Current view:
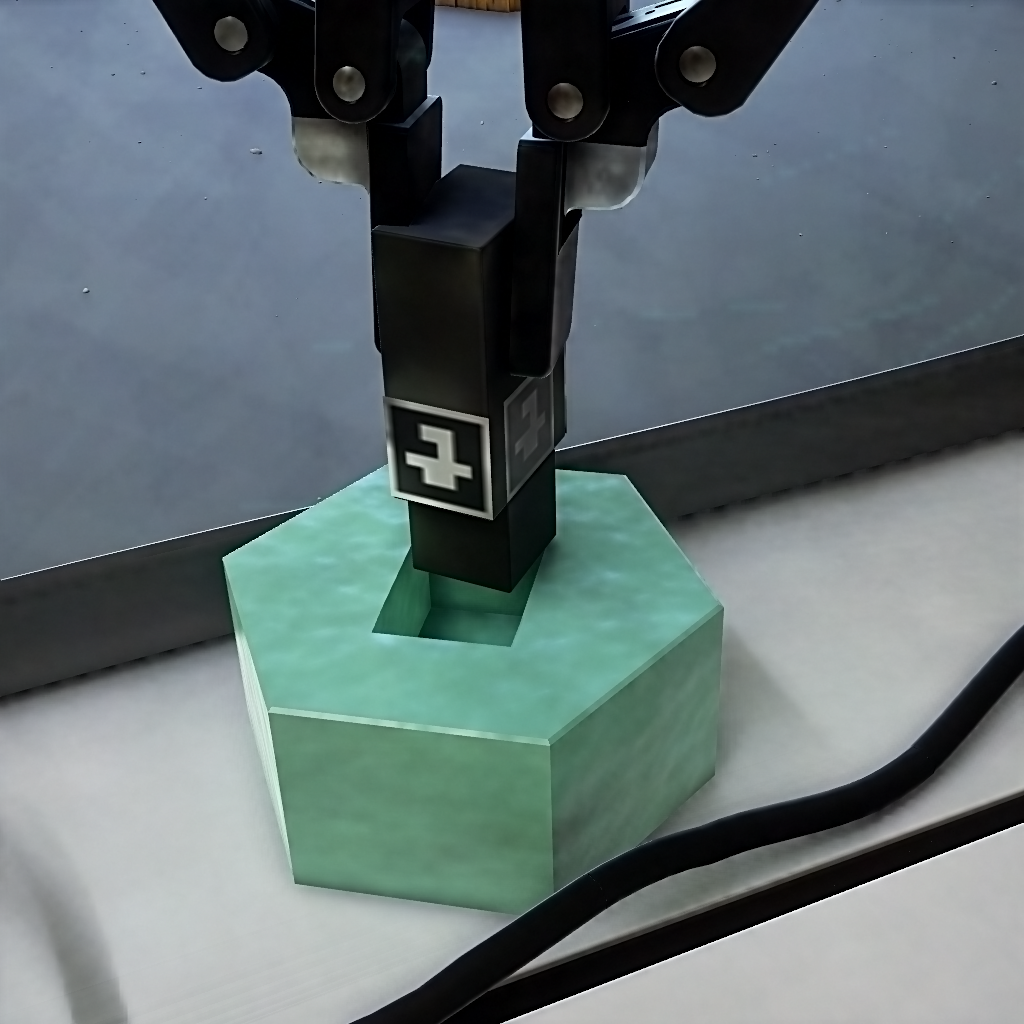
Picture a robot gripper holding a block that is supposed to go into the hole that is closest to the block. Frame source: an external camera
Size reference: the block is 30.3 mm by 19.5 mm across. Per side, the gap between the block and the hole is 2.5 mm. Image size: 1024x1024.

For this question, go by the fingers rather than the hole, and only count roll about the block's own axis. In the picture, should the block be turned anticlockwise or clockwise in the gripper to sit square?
anticlockwise

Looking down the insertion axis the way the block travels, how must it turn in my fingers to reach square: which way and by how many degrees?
Counterclockwise, 14 degrees

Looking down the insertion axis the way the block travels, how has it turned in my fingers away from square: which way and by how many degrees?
Clockwise, 14 degrees

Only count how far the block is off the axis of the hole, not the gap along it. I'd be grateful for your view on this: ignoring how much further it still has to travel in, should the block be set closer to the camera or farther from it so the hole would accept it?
closer

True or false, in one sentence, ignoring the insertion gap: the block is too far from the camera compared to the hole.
True, it is too far from the camera.

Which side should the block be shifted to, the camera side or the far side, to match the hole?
The camera side, 7.3 mm.

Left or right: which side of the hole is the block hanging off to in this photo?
right

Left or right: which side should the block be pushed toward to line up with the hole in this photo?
left

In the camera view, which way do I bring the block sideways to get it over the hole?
To the left

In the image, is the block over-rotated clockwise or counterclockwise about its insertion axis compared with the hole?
clockwise

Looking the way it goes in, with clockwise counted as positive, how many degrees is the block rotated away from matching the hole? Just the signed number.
+14

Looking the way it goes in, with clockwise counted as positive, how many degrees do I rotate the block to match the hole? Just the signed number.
-14
